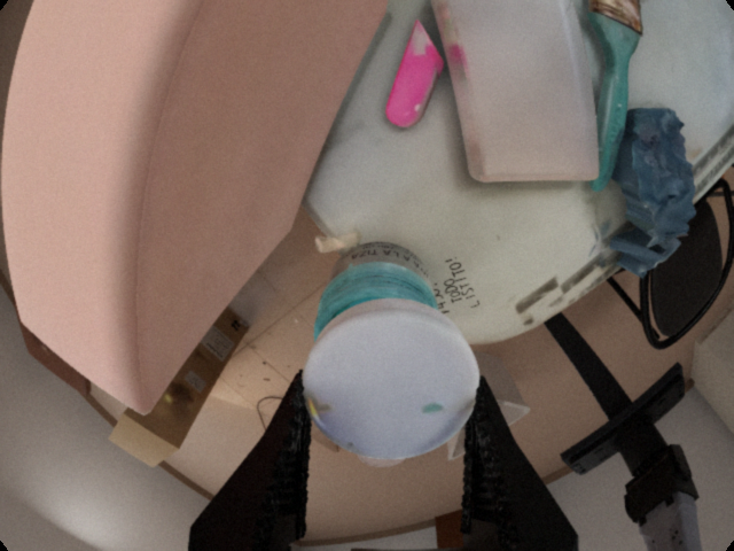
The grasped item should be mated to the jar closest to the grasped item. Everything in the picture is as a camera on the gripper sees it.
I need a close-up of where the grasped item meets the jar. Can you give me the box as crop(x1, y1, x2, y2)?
crop(240, 250, 540, 550)
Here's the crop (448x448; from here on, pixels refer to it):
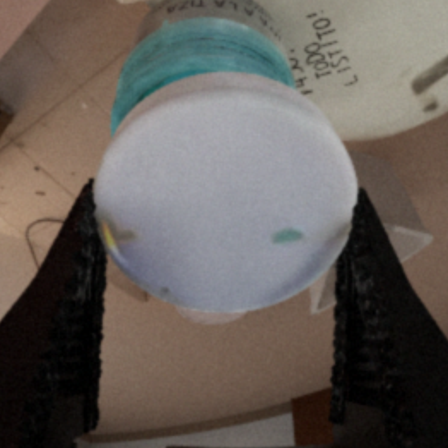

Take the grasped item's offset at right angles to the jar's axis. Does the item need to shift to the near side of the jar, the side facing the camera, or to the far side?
far

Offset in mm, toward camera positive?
8.1 mm

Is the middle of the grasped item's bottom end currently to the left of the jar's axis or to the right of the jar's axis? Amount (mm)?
right, 6.0 mm

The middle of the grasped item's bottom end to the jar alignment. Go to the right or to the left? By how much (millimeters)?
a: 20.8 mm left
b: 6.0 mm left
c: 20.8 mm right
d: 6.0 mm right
b

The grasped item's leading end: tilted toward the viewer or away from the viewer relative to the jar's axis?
away

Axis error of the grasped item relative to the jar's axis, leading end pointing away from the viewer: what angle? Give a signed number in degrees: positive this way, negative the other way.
13
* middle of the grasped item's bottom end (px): (224, 188)
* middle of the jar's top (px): (205, 146)
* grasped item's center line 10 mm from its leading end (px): (225, 207)
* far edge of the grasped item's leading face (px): (222, 280)
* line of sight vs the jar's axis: 38°
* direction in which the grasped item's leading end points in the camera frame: [0.06, -0.19, 0.98]
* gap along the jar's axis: 30.1 mm
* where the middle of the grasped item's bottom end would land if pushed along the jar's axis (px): (223, 127)
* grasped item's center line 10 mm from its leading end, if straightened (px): (225, 213)
